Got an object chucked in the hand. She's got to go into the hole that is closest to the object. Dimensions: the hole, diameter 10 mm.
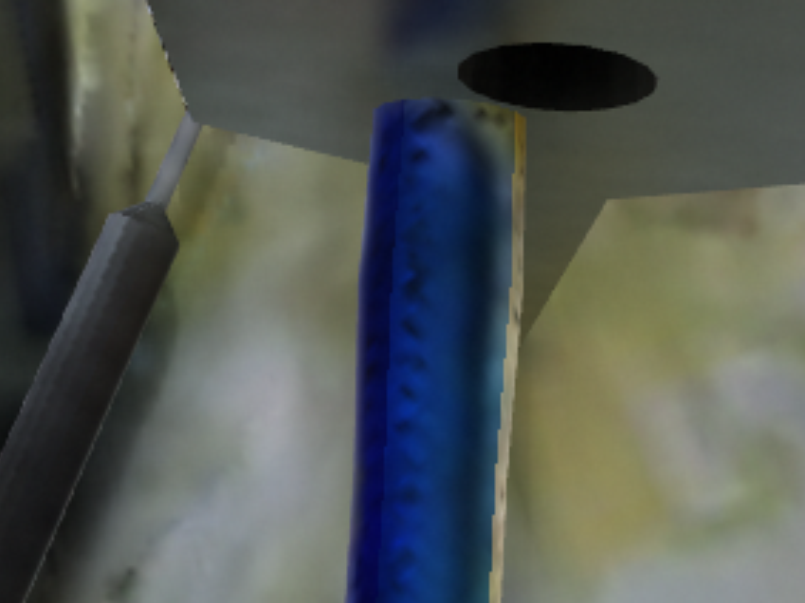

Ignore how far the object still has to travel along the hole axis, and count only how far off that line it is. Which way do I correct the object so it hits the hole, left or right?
right

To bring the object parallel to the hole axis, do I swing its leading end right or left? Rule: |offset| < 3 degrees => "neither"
neither

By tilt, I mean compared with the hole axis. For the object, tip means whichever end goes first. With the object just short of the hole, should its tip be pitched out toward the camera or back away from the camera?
Back away from the camera

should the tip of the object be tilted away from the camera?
yes

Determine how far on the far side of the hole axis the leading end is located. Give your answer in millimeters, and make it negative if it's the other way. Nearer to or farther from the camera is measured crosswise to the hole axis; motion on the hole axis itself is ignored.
3.4
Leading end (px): [449, 117]
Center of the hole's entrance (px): [556, 78]
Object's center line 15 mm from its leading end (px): [432, 412]
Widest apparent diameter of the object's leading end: 153 px
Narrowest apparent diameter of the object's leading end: 37 px
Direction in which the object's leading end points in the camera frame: [0.08, -0.94, 0.33]
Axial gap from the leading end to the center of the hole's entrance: 1.3 mm
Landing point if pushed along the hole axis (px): [451, 93]
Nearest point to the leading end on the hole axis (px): [555, 103]
